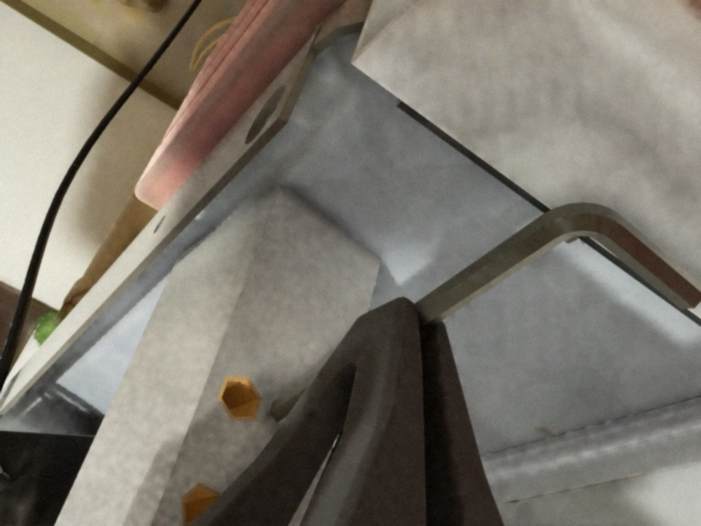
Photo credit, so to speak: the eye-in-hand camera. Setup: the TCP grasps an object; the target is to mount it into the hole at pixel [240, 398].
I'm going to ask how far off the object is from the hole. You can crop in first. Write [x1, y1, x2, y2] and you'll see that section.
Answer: [190, 310, 360, 480]
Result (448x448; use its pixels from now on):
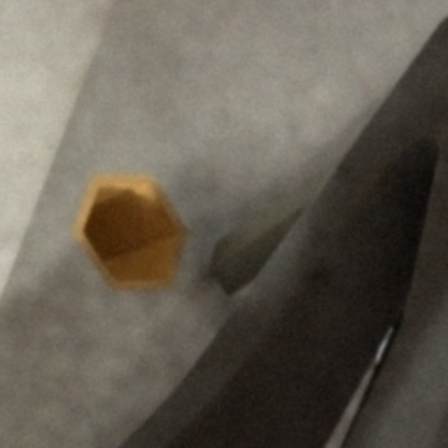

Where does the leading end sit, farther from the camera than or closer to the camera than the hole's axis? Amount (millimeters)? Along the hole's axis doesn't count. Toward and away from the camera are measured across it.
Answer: 7.5 mm farther

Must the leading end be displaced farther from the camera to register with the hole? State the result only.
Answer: No

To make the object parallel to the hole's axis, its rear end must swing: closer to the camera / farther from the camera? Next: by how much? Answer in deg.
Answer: 6° closer

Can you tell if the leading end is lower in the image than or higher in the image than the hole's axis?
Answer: Lower

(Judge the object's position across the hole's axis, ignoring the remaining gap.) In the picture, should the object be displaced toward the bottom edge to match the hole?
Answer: No
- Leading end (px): (234, 269)
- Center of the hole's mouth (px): (132, 232)
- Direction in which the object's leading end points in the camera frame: [-0.64, 0.50, 0.58]
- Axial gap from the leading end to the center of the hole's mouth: 1.1 mm
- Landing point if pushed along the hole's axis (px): (226, 272)
